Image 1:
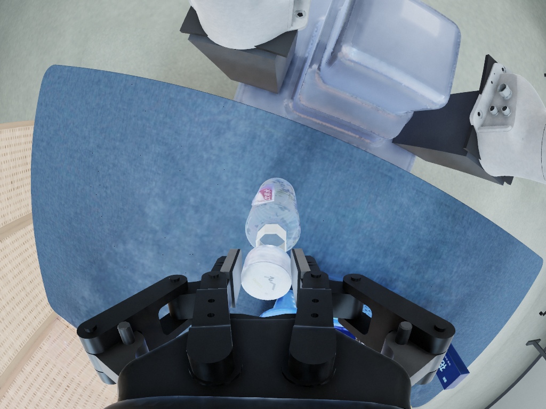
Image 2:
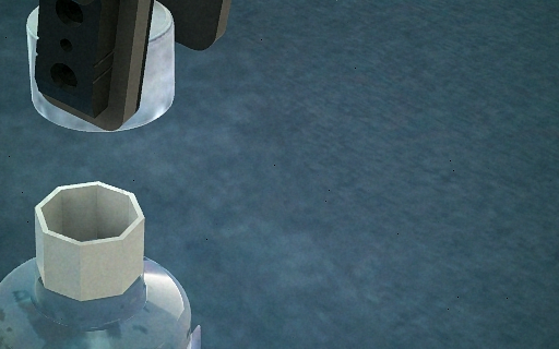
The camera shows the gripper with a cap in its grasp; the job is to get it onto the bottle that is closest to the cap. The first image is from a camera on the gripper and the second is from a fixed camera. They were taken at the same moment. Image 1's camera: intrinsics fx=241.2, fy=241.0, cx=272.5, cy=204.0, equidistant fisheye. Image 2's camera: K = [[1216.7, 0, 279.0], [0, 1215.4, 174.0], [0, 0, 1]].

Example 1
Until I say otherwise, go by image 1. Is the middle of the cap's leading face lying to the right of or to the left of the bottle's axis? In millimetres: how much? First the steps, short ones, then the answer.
Leading end at (268, 263), bottle at (270, 246)
Gap along the axis ≈ 34.0 mm
Pushed straight on, it lands at (270, 242)
Its miss has a component of 0.8 px left
Scale that way ≈ 1.19 px/mm
Offset = 0.8 / 1.19 = 0.7 mm
Answer: left, 0.7 mm
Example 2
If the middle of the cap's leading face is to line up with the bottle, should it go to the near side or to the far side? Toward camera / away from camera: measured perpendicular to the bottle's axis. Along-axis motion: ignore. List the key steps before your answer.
Image 1: leading end at (268, 263), bottle at (270, 246)
Image 2: leading end at (103, 100), bottle at (90, 211)
Let g be the gap along the axis, d the offset away from image 1's camera, and s the offset to the right in image 1
s ≈ -0.7 mm
In image 1 it looks 12.7 mm out along the axis: 0.46 g + 0.89 d = 12.7
In image 2 it looks 26.2 mm out along the axis: 0.8 g + 0.38 d - 0.47 s = 26.2
Solving: g = 33.9 mm, d = -3.2 mm
Answer: far side
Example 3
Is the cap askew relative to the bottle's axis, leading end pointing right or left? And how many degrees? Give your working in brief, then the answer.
Leading end at (268, 263)
20 mm back along its center line: (265, 281)
If it were straight, that would be at (266, 279)
The difference has a component of 0.7 px left
At about 1.56 px/mm, that's 0.7 / 1.56 = 0.4 mm
Its back end leans asin(0.4 / 20) = 1° that way, so its leading end points right
Answer: right, 1°
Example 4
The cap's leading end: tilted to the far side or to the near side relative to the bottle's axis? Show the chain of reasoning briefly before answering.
If it were straight, the cap would be seen about 32° from end-on
It's seen about 36° from end-on
Its back end leans 36 - 32 = 4° to the far side, so its leading end points to the near side
Answer: near side
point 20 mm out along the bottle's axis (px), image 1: (269, 258)
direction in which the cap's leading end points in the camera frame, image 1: [0.06, -0.37, 0.93]
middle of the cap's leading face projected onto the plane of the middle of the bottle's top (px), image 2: (102, 215)
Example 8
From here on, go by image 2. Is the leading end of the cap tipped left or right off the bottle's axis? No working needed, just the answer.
right
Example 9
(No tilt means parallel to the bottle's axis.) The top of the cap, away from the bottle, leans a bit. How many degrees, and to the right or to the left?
3° to the left
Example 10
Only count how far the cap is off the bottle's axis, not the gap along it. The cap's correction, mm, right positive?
-3.0 mm
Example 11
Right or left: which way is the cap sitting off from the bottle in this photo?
right
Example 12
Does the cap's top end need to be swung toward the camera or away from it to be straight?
The top end needs to be swung toward the camera.
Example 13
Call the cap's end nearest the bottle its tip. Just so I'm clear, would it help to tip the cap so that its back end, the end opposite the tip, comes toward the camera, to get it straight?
Yes
